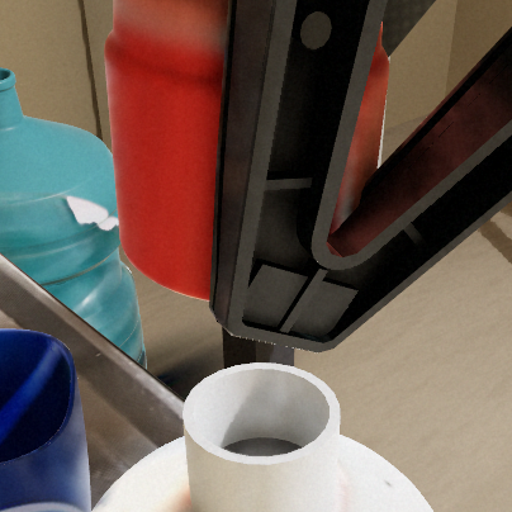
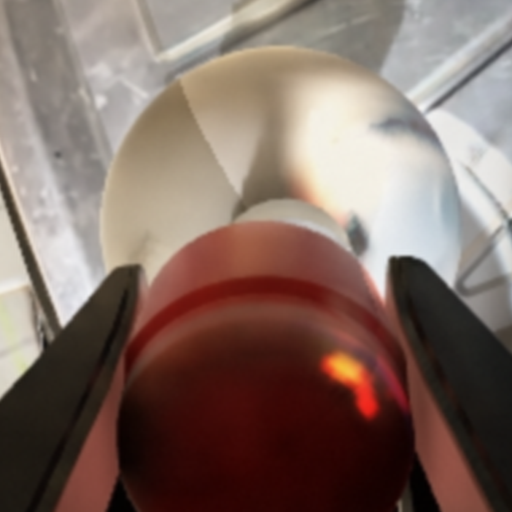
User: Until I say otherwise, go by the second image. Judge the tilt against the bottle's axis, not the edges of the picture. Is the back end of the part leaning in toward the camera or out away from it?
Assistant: away
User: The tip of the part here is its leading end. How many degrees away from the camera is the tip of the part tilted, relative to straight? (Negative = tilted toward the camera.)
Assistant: -2.6°
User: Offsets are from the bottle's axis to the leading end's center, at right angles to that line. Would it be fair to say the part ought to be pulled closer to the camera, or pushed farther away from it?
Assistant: pushed
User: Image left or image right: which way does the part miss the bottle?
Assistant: Image left
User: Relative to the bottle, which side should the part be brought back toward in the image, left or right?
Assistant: Right
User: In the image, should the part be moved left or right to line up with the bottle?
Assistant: Right
